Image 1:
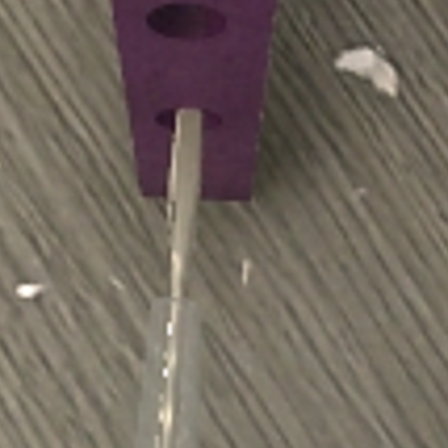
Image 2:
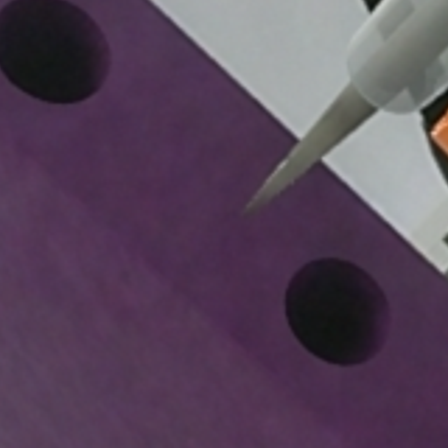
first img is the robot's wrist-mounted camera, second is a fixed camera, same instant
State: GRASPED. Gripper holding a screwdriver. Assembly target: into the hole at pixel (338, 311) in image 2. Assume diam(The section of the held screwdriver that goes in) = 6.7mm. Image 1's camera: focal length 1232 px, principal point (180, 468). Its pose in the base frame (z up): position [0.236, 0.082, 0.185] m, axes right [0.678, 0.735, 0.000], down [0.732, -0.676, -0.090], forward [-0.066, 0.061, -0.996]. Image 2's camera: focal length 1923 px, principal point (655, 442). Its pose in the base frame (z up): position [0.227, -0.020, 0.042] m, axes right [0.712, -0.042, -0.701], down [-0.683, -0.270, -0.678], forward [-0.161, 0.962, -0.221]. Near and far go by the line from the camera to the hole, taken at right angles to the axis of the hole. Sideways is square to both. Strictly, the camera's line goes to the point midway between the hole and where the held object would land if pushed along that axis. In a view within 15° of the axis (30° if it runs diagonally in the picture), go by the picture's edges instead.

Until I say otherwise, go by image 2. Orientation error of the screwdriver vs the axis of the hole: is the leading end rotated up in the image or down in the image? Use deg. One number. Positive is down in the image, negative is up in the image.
-1
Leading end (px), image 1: (190, 111)
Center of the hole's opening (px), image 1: (189, 120)
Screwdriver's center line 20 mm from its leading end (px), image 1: (178, 277)
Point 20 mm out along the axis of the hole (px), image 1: (182, 274)
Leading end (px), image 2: (255, 203)
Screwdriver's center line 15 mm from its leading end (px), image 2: (337, 121)
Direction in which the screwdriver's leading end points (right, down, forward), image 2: [-0.53, 0.26, 0.80]
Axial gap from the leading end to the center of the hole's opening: 2.7 mm
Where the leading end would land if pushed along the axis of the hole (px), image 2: (242, 217)
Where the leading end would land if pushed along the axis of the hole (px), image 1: (191, 89)
